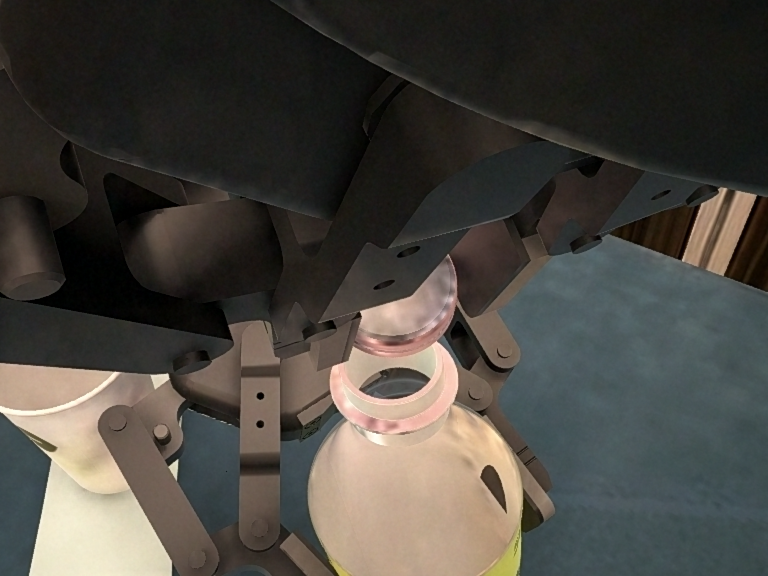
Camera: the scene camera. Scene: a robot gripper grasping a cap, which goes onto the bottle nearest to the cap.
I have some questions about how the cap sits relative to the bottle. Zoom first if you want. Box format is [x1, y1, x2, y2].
[270, 220, 510, 460]
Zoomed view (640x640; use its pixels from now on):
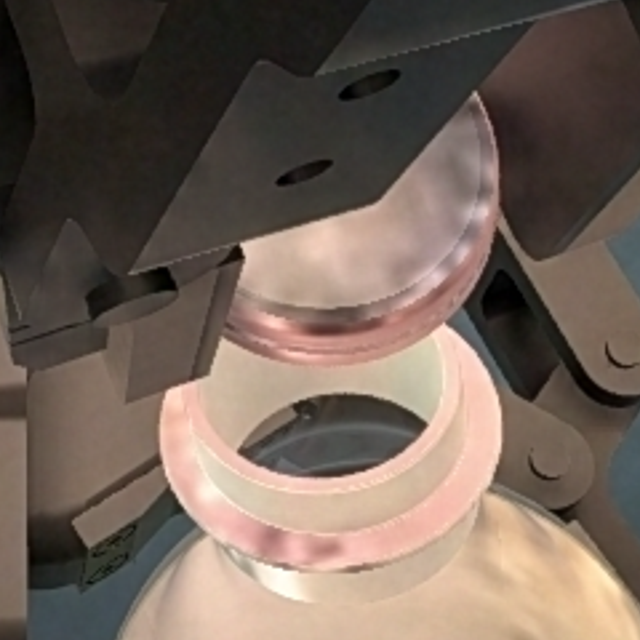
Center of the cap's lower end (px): [318, 197]
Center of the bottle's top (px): [320, 374]
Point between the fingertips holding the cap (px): [332, 174]
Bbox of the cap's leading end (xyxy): [140, 38, 494, 367]
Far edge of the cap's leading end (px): [315, 37]
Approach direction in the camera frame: [0.05, 0.68, 0.73]
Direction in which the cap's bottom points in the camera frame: [-0.09, 0.38, 0.92]
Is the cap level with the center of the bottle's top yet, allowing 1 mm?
No
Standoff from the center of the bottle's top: 24 mm
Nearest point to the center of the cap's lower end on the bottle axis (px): [308, 194]
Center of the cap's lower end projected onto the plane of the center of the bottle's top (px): [330, 377]
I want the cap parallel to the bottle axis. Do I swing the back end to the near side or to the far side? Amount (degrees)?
Far side, 21°
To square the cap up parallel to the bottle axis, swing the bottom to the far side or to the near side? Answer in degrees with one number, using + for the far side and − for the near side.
-21
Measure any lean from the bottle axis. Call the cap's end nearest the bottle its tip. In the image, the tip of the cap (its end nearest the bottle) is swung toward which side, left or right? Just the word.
left
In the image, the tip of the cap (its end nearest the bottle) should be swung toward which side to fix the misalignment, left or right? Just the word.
right
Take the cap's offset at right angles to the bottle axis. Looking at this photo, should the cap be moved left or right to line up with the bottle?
It should be moved left.
